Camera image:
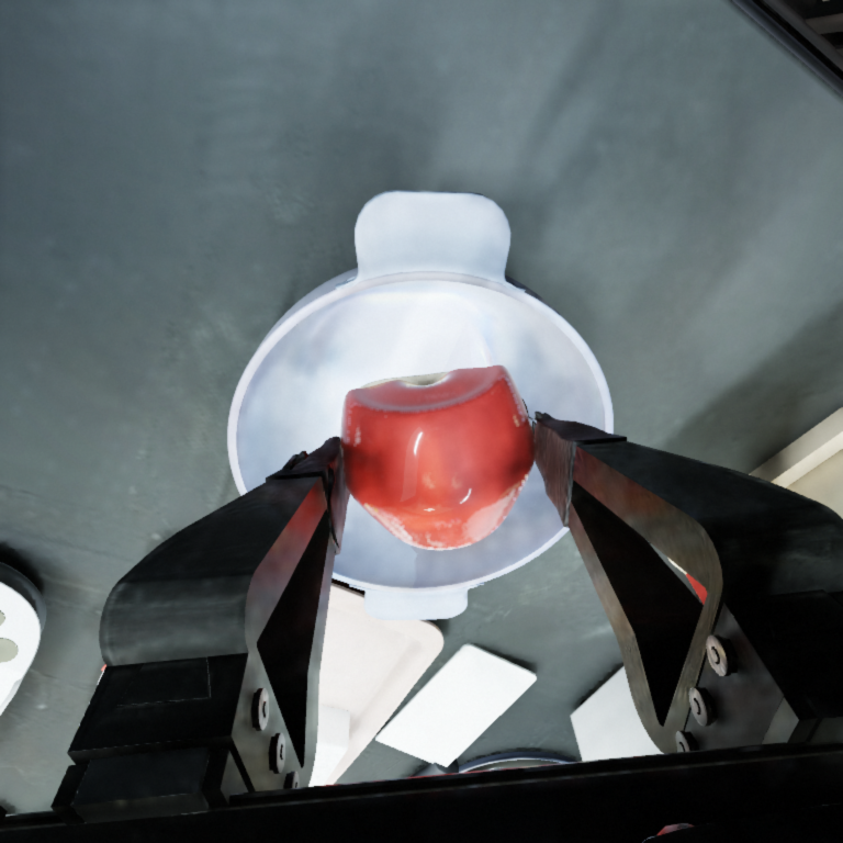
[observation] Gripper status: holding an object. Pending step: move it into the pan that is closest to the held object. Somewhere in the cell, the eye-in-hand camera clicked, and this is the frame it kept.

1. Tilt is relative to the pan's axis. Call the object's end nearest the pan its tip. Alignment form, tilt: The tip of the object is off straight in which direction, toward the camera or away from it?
The tip is off straight by 4° away from the camera.
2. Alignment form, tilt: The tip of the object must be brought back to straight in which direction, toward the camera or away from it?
The tip must be brought back 4° toward the camera.
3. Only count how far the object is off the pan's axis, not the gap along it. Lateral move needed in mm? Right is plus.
-4.3 mm
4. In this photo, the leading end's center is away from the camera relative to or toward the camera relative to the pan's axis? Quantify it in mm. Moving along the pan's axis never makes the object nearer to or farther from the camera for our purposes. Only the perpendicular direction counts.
toward, 13.3 mm
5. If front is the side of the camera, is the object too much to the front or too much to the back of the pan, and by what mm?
Too much to the front, 13.3 mm.
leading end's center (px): [437, 450]
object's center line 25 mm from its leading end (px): [446, 503]
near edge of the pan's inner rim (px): [400, 281]
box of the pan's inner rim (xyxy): [235, 281, 604, 588]
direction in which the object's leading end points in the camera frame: [-0.06, -0.45, 0.89]
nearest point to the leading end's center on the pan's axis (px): [426, 489]
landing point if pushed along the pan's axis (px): [433, 423]
